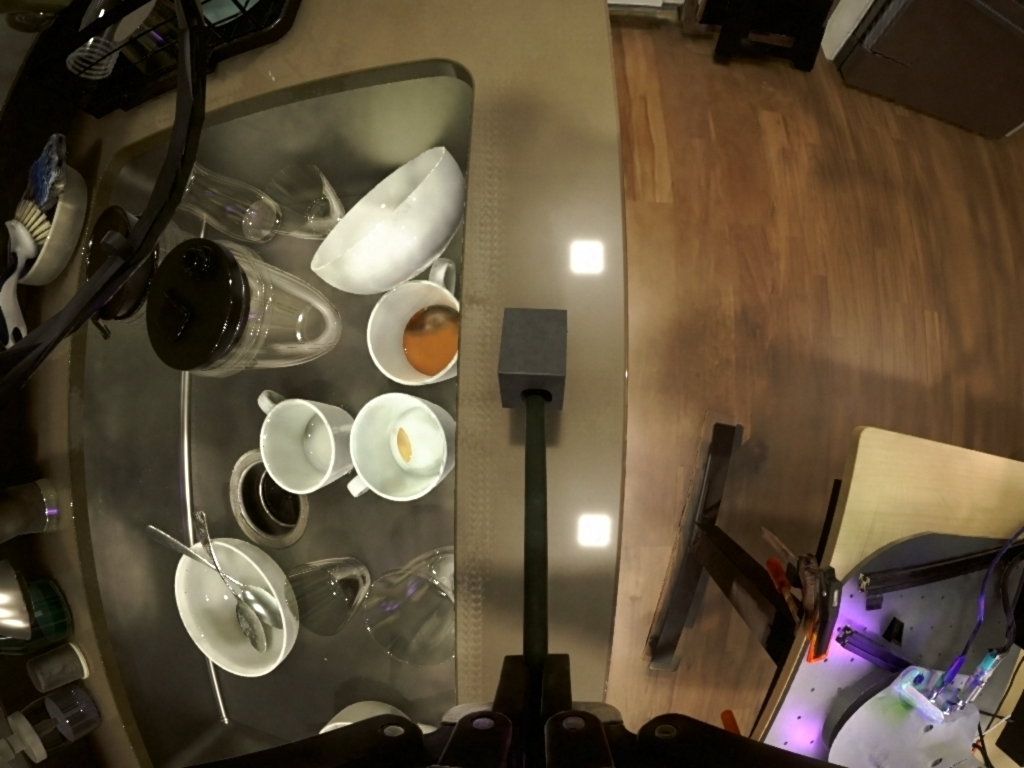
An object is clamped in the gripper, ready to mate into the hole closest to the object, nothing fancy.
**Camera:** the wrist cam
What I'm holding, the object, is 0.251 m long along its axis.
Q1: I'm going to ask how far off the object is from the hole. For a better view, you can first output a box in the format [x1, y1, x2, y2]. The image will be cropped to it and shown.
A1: [470, 360, 590, 480]
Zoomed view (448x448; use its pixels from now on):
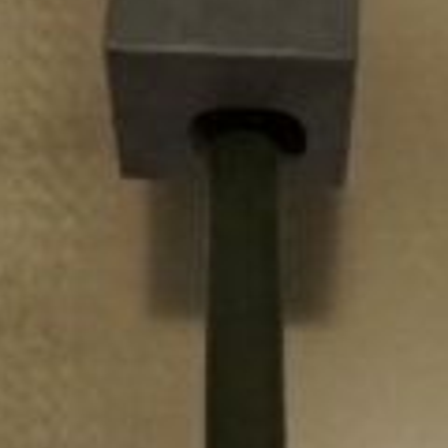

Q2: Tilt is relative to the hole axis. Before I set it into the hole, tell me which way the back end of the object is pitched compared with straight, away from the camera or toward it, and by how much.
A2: Toward the camera by 11.8°

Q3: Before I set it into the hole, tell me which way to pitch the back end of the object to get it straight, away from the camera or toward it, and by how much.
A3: Away from the camera by 11.8°

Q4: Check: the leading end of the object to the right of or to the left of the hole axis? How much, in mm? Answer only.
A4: Left, 0.4 mm

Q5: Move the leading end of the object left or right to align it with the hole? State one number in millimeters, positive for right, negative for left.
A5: 0.4

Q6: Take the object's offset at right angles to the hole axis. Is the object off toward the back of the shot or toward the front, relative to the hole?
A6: Toward the front
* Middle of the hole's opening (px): (247, 138)
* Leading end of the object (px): (243, 148)
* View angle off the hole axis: 60.6 deg
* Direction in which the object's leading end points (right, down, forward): [0.02, -0.73, 0.68]
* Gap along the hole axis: 2.9 mm
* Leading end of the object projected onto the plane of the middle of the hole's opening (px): (244, 124)
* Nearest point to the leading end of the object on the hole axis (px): (245, 162)
